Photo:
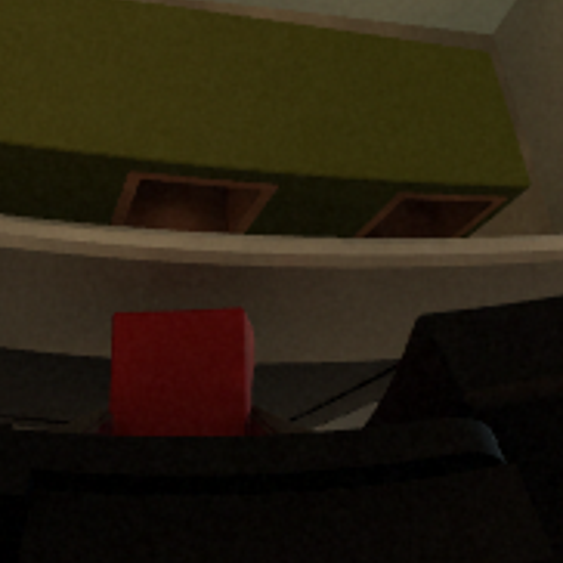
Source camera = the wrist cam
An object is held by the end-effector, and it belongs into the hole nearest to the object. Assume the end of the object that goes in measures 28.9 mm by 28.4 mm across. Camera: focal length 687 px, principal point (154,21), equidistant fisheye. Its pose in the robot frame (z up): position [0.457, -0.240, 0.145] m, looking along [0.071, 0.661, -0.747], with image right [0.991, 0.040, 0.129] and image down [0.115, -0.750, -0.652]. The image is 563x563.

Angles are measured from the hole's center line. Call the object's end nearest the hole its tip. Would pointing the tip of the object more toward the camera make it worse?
Yes

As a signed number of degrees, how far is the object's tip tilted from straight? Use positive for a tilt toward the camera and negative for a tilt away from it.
+4°

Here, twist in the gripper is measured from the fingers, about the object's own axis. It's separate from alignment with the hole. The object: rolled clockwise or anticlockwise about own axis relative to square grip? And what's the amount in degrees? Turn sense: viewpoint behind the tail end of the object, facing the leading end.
10° anticlockwise

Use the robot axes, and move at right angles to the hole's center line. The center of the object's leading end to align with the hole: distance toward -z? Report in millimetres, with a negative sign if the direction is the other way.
+7

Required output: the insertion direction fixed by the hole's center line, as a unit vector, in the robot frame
[-0.02, 1.00, 0.00]

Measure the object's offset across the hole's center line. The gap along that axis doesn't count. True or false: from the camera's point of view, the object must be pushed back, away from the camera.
True

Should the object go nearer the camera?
No

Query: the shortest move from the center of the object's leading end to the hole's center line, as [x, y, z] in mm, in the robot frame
[1.6, 0.0, -6.6]

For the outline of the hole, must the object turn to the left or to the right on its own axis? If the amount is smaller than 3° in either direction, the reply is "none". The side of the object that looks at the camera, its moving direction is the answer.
right

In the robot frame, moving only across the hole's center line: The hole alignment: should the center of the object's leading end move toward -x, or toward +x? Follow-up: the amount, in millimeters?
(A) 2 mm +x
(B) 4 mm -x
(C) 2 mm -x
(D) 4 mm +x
A

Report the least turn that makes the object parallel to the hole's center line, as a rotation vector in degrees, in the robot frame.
[-4, 0, 0]

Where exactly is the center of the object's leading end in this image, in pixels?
(187,321)

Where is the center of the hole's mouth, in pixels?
(188,210)

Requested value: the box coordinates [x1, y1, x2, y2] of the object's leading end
[111, 305, 254, 334]

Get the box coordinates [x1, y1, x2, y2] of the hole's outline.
[121, 178, 263, 237]

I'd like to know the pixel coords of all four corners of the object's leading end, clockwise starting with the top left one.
(111,310), (244,305), (254,329), (140,334)

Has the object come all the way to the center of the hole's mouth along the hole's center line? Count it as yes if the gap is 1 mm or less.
no

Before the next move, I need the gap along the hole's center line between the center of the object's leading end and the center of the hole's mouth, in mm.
33

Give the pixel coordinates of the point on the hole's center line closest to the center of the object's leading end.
(189,329)

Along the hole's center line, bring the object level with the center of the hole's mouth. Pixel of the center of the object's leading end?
(186,199)
